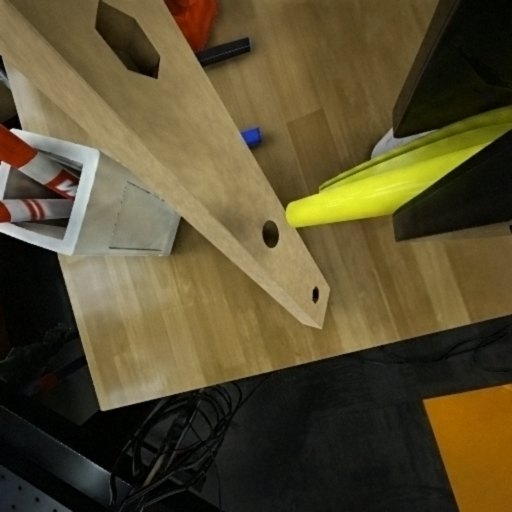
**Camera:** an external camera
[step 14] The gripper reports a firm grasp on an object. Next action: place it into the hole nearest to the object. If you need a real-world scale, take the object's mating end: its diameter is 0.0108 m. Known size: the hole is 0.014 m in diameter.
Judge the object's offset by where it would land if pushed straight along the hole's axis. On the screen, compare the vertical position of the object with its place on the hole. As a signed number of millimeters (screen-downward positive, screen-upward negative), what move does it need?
+7.0 mm

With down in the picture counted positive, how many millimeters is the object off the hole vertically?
-7.0 mm

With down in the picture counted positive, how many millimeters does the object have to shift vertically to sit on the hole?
7.0 mm

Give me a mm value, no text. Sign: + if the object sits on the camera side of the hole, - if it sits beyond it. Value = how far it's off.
2.8

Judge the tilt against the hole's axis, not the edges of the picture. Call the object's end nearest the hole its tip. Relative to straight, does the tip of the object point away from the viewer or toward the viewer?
away
